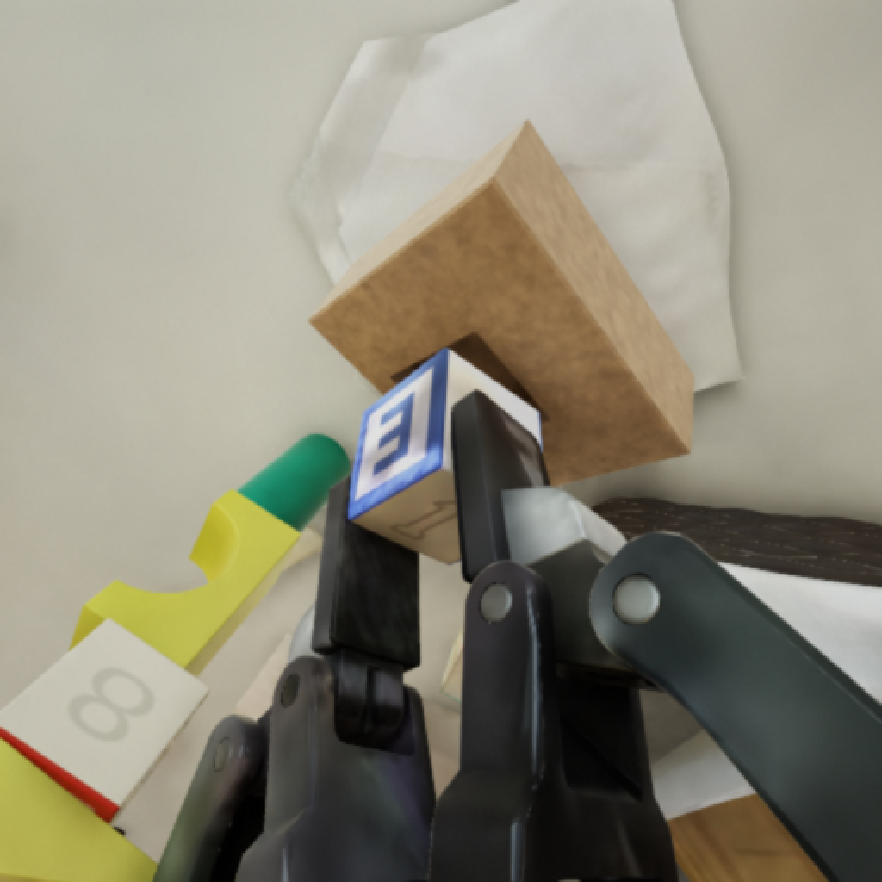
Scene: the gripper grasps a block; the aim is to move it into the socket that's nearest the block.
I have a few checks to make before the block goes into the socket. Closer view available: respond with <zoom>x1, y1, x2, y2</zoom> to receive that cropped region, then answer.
<zoom>290, 220, 740, 670</zoom>
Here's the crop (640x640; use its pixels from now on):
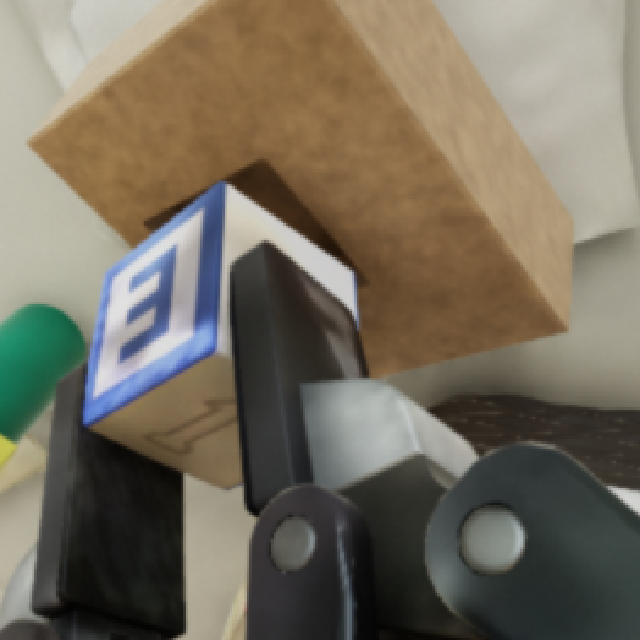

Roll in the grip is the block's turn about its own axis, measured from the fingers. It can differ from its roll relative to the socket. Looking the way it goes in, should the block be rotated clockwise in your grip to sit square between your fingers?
Yes

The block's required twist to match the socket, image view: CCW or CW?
CW

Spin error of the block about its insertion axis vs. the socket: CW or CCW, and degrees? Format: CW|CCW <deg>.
CCW 5

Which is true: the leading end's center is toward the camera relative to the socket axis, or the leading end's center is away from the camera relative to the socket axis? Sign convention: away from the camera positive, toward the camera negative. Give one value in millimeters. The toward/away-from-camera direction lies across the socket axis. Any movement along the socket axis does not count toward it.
-6.9

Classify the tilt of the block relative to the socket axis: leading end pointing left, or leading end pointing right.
Left

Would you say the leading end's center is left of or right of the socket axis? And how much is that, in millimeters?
2.7 mm left
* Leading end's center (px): [228, 271]
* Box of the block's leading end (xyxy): [103, 176, 356, 343]
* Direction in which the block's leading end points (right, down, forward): [0.05, -0.80, 0.60]
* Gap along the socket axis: 12.6 mm
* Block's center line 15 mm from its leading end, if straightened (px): [198, 338]
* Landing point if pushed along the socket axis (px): [250, 222]
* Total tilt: 16°
